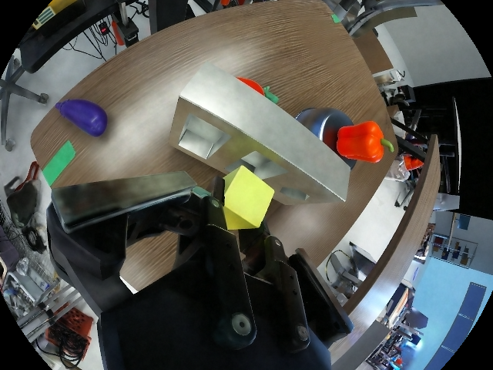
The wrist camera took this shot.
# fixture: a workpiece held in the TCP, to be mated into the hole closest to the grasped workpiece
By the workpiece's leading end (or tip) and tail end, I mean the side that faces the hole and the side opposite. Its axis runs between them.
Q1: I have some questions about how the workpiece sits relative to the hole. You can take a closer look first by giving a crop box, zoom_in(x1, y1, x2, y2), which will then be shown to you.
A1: zoom_in(160, 100, 310, 250)
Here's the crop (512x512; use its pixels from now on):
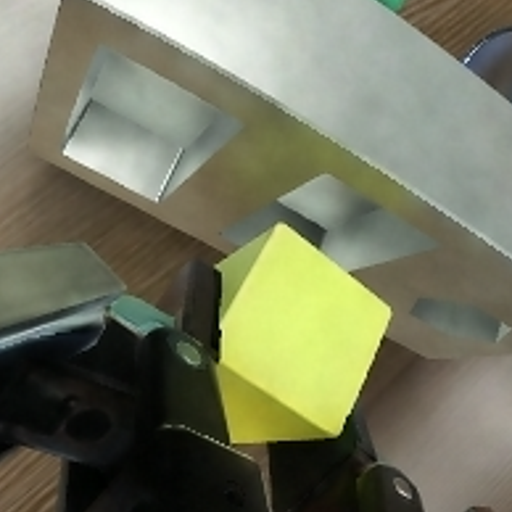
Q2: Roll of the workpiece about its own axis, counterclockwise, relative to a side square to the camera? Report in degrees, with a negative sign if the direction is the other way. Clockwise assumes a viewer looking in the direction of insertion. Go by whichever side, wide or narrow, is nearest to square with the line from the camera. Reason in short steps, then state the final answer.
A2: Across its leading end, its midline runs from (215, 262) to (315, 335)
Square to the camera, that would run from (209, 269) to (323, 330)
So it's rolled about 18° clockwise
So: -18
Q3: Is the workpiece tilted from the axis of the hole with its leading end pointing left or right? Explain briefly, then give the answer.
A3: Leading end at (266, 299)
20 mm back along its center line: (227, 373)
If it were straight, that would be at (235, 381)
The difference has a component of 9.5 px left
At about 4.56 px/mm, that's 9.5 / 4.56 = 2.1 mm
Its tail end leans asin(2.1 / 20) = 6° that way, so its leading end points right
So: right
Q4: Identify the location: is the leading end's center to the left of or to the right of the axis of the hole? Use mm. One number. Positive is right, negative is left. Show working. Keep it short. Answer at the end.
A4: Leading end at (266, 299), hole at (315, 238)
Gap along the axis ≈ 18.7 mm
Pushed straight in, it lands at (294, 229)
Its miss has a component of 23.1 px left
Scale that way ≈ 4.18 px/mm
Offset = 23.1 / 4.18 = 5.5 mm
So: -5.5
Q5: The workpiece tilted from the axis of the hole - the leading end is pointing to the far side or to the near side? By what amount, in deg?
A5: 11 degrees to the far side
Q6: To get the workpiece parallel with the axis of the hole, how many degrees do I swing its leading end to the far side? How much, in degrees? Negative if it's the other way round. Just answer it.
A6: -11
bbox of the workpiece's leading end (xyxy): [169, 218, 395, 354]
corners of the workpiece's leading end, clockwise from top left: (169, 292), (281, 218), (395, 309), (256, 354)
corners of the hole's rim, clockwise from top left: (216, 234), (325, 172), (443, 245), (308, 282)
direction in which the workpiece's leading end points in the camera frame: [0.40, -0.79, 0.47]
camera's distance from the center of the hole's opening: 15.2 cm
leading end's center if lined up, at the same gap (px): (288, 309)
